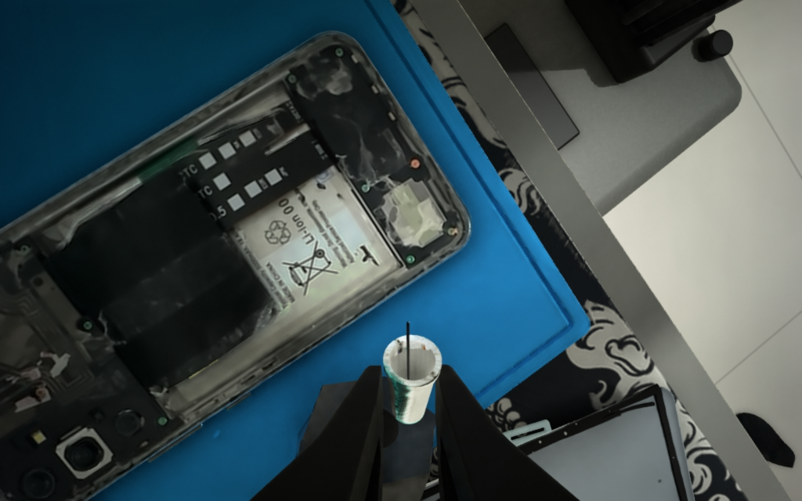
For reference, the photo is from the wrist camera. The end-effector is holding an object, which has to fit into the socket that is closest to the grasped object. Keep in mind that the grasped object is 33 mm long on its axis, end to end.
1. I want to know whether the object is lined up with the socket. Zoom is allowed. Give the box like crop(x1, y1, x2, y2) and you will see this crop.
crop(320, 211, 610, 501)
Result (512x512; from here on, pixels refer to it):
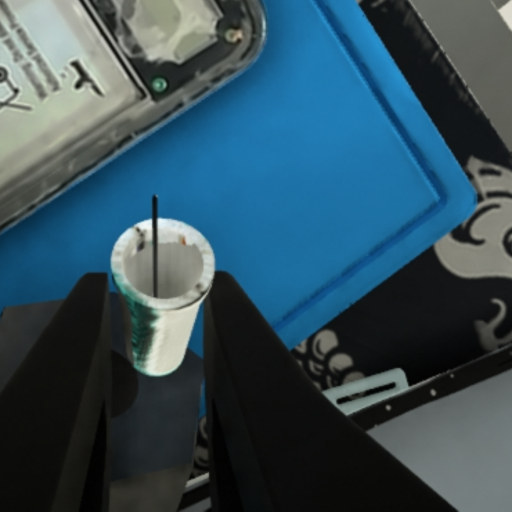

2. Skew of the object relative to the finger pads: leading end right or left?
Left

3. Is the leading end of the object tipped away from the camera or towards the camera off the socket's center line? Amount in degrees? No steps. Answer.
16.5° away

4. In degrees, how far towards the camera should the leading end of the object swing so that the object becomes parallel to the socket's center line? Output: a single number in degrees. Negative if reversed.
16.5

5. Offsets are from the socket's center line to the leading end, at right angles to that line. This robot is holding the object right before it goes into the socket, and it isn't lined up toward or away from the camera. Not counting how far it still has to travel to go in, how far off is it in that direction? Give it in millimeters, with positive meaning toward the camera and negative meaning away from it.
-1.6 mm

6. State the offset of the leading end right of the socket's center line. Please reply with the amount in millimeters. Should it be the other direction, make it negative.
6.8
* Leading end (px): (155, 350)
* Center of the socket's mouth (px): (92, 380)
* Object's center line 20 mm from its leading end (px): (161, 269)
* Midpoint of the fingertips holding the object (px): (156, 310)
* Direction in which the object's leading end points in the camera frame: [-0.02, 0.69, 0.72]
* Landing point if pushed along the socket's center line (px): (144, 386)
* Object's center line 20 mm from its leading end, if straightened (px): (190, 237)
